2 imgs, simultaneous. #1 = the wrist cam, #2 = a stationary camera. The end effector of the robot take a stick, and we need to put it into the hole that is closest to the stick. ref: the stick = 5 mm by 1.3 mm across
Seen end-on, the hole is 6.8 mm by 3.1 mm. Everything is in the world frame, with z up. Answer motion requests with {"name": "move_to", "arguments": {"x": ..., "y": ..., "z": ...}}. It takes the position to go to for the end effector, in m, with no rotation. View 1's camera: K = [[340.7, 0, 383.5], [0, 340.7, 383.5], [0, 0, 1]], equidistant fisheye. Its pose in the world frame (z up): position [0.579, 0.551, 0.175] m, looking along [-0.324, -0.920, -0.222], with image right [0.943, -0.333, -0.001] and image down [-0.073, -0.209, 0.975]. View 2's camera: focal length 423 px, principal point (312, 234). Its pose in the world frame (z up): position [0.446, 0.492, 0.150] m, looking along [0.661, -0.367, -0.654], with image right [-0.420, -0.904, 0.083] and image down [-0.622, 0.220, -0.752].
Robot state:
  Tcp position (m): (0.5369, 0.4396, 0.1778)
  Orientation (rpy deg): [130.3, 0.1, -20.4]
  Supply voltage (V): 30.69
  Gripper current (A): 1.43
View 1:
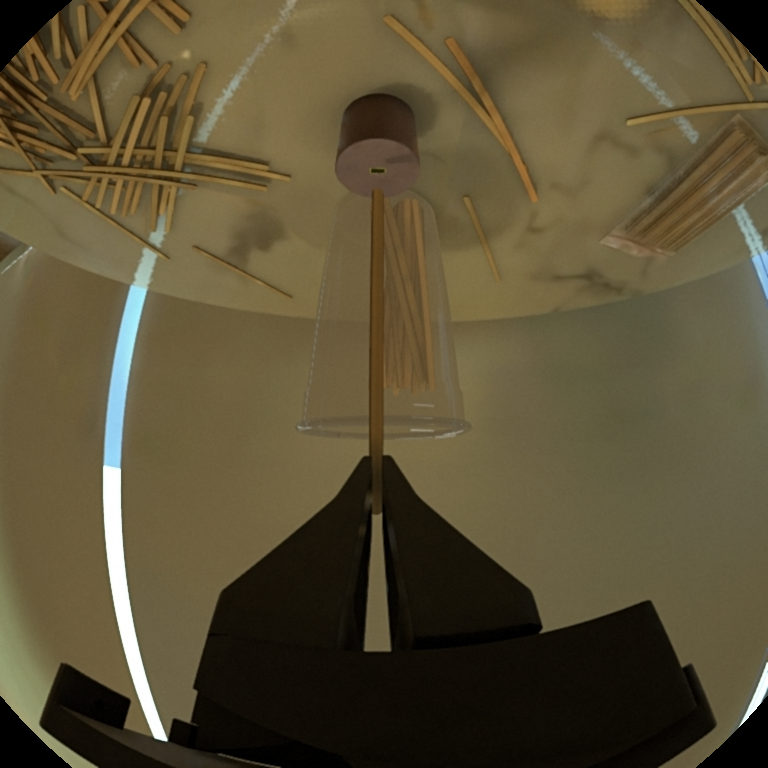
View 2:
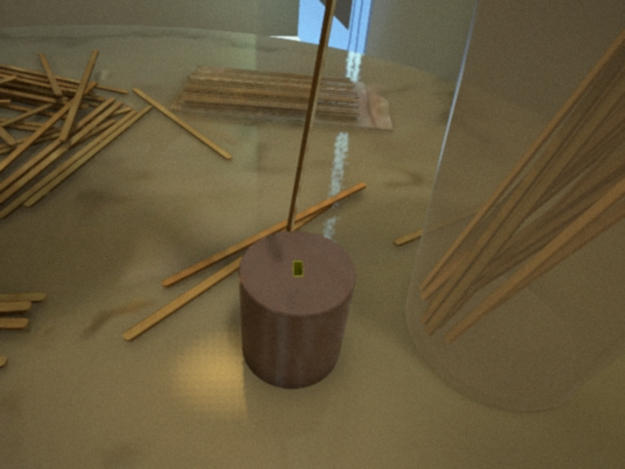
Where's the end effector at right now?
(0.5369, 0.4396, 0.1778)
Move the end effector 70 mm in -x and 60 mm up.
{"name": "move_to", "arguments": {"x": 0.4669, "y": 0.4396, "z": 0.2378}}
